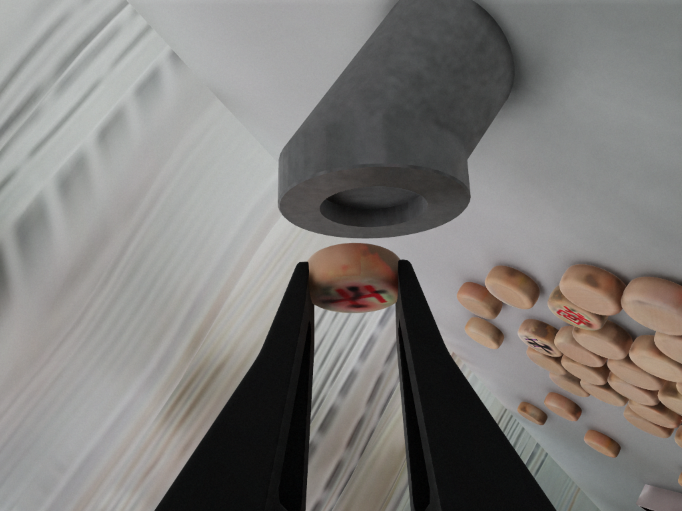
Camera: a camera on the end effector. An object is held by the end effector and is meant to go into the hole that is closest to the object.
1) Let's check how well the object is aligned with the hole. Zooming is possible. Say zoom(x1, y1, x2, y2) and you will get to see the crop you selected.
zoom(250, 160, 490, 400)
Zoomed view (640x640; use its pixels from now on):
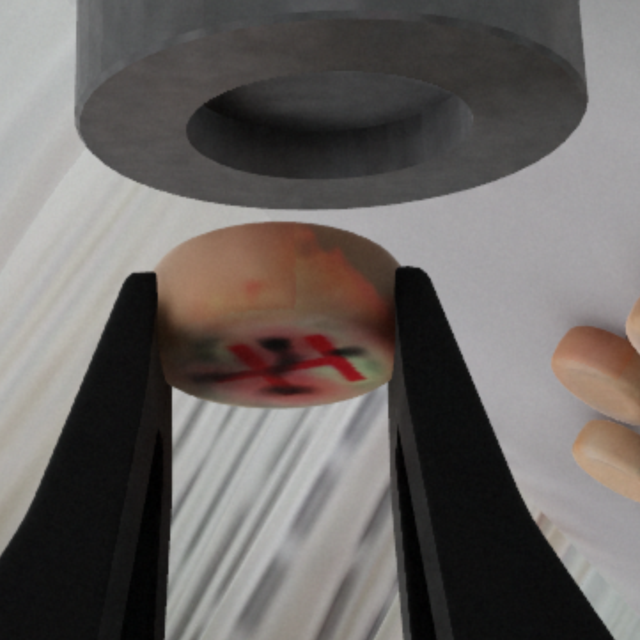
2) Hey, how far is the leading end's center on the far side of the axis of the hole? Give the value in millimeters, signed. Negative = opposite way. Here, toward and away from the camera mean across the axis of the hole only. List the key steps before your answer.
Leading end at [276, 274], hole at [329, 130]
Gap along the axis ≈ 17.1 mm
Pushed straight in, it lands at [273, 119]
Its miss has a component of 12.7 px nearer to the camera
Scale that way ≈ 3.52 px/mm
Offset = 12.7 / 3.52 = 3.6 mm
=> -3.6
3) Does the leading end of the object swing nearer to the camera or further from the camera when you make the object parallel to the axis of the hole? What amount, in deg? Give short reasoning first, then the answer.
If it were straight, the object would be seen about 74° from end-on
It's seen about 64° from end-on
Its rear end leans 74 - 64 = 10° nearer to the camera, so its leading end points further from the camera
=> 10 deg nearer
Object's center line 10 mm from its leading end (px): [278, 365]
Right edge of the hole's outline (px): [472, 125]
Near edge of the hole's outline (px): [330, 71]
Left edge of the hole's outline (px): [186, 135]
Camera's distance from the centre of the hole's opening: 15.3 cm
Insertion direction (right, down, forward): [-0.02, -0.96, 0.29]
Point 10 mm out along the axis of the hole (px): [332, 218]
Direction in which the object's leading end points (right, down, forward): [0.00, -0.89, 0.45]
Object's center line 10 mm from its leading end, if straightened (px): [279, 370]
